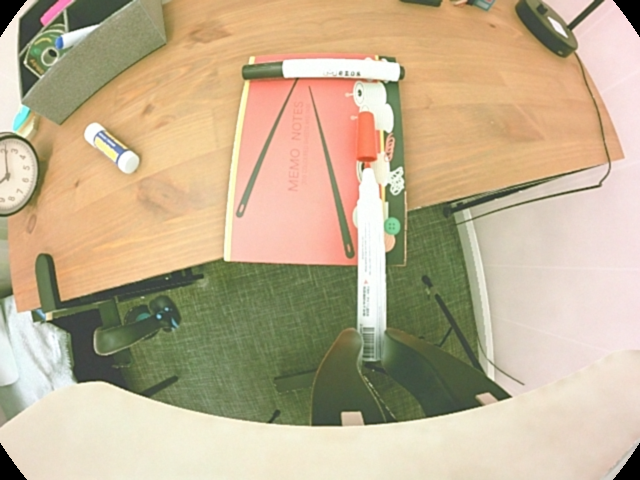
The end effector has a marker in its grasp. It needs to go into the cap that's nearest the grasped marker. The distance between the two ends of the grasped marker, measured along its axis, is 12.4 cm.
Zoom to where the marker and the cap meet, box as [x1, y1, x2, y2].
[320, 120, 420, 220]
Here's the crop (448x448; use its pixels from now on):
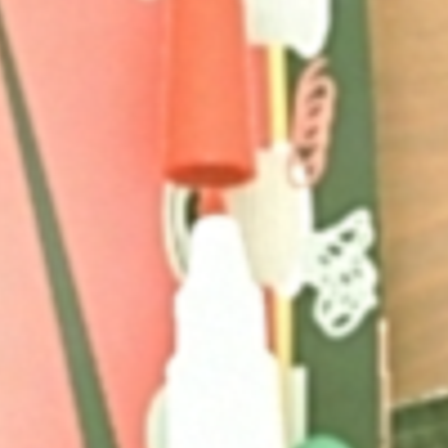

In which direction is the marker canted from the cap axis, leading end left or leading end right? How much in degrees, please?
left, 3°

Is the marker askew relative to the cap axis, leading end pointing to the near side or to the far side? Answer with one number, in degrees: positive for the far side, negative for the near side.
15

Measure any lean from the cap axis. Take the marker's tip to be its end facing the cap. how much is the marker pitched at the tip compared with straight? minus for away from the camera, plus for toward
-15°

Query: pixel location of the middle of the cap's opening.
(209, 175)

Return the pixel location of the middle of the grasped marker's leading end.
(213, 196)

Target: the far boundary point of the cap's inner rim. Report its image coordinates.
(209, 187)

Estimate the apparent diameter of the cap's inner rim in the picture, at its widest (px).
79 px

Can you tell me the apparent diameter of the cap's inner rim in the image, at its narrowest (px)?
26 px

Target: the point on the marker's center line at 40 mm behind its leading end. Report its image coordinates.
(224, 439)

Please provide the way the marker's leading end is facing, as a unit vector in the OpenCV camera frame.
[0.03, -0.96, 0.29]

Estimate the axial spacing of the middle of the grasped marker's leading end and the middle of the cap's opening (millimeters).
4.0 mm

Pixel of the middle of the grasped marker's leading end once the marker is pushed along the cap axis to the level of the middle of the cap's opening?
(212, 171)
